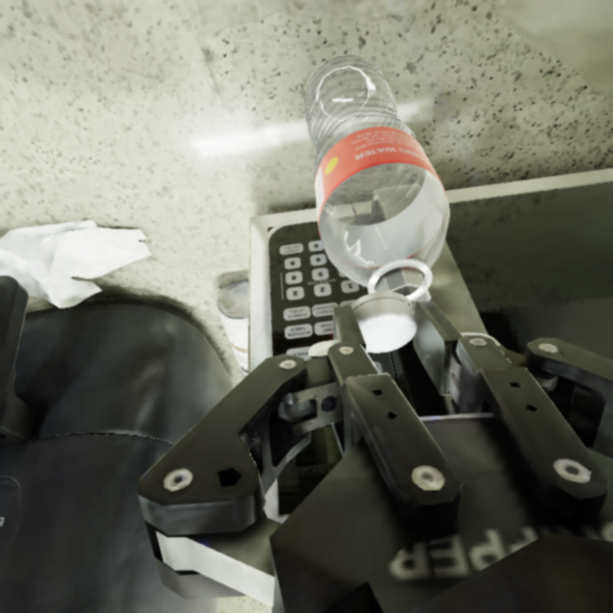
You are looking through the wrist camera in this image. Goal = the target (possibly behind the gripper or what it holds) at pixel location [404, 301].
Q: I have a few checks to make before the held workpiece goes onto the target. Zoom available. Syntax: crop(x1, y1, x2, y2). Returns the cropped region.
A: crop(280, 200, 470, 390)
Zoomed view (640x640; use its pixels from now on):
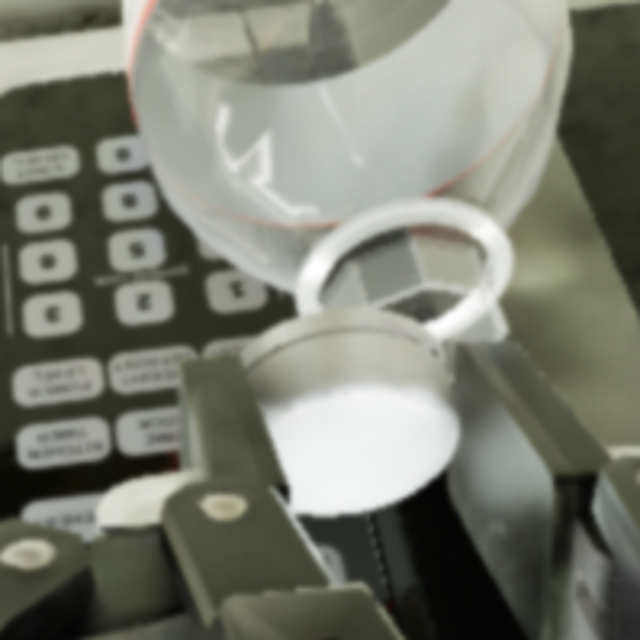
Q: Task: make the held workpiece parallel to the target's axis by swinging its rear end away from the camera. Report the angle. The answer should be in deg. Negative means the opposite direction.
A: +1
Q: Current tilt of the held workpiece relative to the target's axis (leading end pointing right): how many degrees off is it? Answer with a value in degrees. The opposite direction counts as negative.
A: +1
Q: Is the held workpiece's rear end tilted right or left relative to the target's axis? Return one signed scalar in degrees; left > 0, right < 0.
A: +1
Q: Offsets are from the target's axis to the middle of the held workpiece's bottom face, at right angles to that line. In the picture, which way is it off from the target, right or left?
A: left
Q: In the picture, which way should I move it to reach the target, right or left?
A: right
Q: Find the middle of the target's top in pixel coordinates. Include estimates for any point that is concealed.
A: [419, 342]
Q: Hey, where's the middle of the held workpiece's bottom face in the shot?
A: [332, 380]
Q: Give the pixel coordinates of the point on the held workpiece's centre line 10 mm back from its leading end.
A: [347, 444]
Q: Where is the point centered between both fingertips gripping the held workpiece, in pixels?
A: [341, 422]
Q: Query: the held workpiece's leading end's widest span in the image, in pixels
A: 225 px
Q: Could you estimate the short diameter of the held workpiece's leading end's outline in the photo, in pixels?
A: 138 px
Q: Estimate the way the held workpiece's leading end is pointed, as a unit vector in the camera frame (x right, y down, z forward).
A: [-0.06, -0.77, 0.64]
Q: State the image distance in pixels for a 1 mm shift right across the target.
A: 8.0
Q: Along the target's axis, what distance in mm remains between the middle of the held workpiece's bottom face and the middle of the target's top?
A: 4.7 mm
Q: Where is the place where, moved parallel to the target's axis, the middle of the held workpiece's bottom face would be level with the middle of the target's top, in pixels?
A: [325, 350]
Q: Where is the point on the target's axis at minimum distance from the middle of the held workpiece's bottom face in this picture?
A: [428, 371]
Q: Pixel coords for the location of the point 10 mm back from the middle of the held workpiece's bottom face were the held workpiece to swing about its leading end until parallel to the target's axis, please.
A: [348, 444]
